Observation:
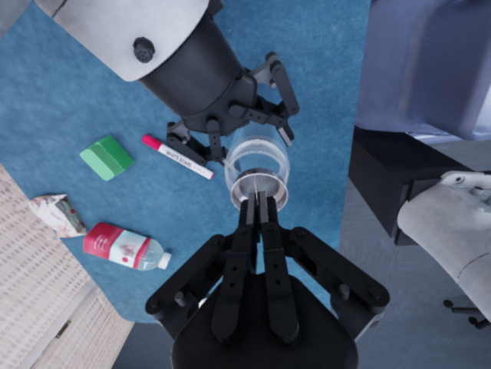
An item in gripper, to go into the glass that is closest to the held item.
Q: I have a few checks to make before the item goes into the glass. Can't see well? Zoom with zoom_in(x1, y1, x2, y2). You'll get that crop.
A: zoom_in(200, 110, 320, 230)
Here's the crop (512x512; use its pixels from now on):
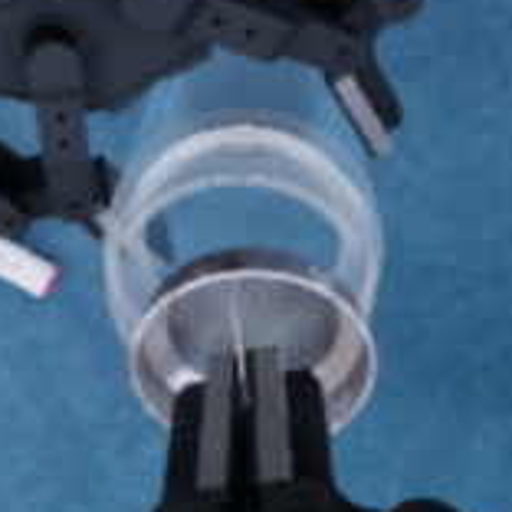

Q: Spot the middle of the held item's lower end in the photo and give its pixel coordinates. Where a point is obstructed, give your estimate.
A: (252, 326)

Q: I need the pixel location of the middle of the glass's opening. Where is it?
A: (238, 297)

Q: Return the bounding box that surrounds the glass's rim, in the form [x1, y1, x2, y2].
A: [119, 188, 359, 394]

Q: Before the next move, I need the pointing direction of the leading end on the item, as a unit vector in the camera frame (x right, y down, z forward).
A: [0.06, -0.63, 0.78]

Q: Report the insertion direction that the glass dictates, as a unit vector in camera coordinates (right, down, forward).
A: [0.08, -0.52, 0.85]

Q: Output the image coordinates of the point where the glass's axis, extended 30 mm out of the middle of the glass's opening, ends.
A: (233, 371)

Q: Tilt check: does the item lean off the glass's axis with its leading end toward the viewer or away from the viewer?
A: toward

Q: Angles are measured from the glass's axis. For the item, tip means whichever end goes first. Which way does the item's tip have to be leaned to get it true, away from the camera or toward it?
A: Away

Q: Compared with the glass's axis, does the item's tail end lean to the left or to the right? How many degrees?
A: 1° right

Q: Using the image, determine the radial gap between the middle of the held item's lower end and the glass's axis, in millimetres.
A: 3.3
